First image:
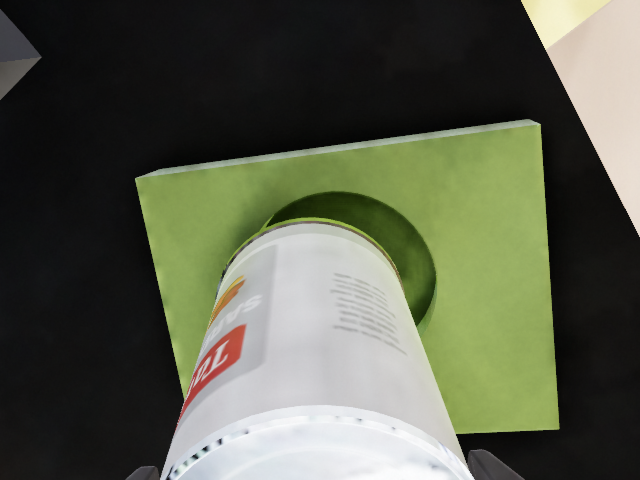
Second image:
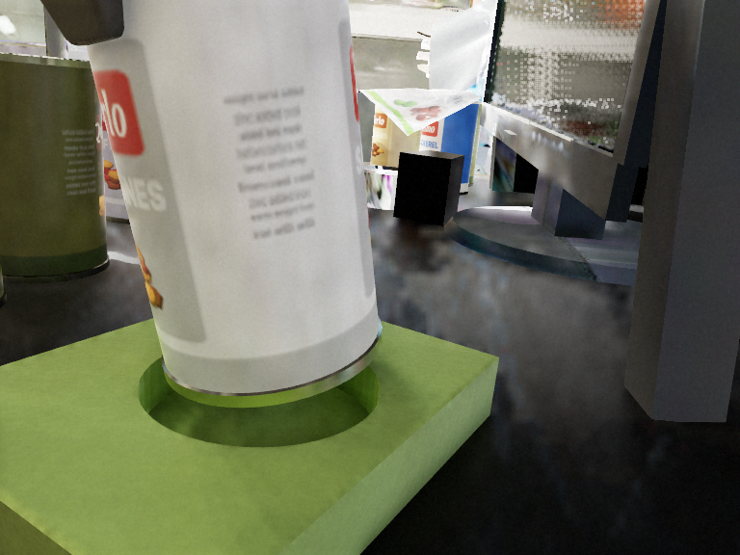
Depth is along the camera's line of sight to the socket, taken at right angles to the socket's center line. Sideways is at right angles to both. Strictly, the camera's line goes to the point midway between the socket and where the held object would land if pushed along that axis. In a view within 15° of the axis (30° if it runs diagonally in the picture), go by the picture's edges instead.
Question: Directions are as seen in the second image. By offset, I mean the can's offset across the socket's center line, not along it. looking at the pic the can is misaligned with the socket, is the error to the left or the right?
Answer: to the right

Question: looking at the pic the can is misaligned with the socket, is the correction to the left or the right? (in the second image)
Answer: to the left

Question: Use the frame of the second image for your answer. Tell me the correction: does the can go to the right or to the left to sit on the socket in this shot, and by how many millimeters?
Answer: To the left, 2.5 millimeters

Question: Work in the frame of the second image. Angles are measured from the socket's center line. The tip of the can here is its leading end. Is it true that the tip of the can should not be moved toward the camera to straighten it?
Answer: No

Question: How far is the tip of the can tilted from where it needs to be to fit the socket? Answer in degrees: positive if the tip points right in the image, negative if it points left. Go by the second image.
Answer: +11°

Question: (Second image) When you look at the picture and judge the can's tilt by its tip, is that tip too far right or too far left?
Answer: The tip is too far right.

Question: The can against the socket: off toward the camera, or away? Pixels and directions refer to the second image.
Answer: away

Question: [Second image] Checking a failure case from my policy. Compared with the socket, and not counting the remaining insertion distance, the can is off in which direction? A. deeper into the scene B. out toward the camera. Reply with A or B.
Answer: A
